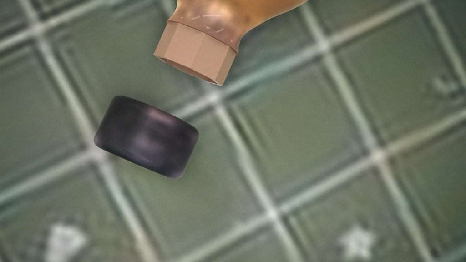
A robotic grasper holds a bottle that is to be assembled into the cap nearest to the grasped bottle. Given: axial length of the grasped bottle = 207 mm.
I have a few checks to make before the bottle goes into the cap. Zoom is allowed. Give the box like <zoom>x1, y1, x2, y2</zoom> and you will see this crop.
<zoom>90, 0, 270, 180</zoom>
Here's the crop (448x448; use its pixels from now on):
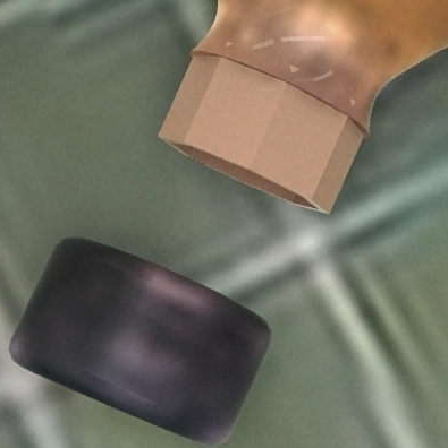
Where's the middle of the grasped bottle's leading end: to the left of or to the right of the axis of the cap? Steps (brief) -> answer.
Leading end at [244, 176], cap at [169, 280]
Gap along the axis ≈ 17.2 mm
Pushed straight in, it lands at [191, 294]
Its miss has a component of 25.6 px to the right
Scale that way ≈ 7.79 px/mm
Offset = 25.6 / 7.79 = 3.3 mm
=> Right
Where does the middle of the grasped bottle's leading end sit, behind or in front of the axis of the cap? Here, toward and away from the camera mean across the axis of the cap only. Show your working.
Leading end at [244, 176], cap at [169, 280]
Gap along the axis ≈ 17.2 mm
Pushed straight in, it lands at [191, 294]
Its miss has a component of 3.1 px away from the viewer
Scale that way ≈ 0.65 px/mm
Offset = 3.1 / 0.65 = 4.8 mm
=> Behind
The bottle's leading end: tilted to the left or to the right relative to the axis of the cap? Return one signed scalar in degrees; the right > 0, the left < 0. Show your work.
Leading end at [244, 176]
10 mm back along its center line: [274, 108]
If it were straight, that would be at [274, 109]
The difference has a component of 0.1 px to the right
At about 7.56 px/mm, that's 0.1 / 7.56 = 0.0 mm
Its tail end leans asin(0.0 / 10) = 0° that way
=> 0
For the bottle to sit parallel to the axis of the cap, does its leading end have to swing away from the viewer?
No
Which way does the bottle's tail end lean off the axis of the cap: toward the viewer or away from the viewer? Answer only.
Toward
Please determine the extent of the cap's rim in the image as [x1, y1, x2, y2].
[73, 236, 262, 322]
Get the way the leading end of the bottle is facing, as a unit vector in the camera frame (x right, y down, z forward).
[-0.41, 0.91, -0.02]
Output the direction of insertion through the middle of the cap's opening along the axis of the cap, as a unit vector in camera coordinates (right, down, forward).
[-0.39, 0.91, -0.11]
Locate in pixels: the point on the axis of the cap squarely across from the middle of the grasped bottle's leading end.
[223, 159]
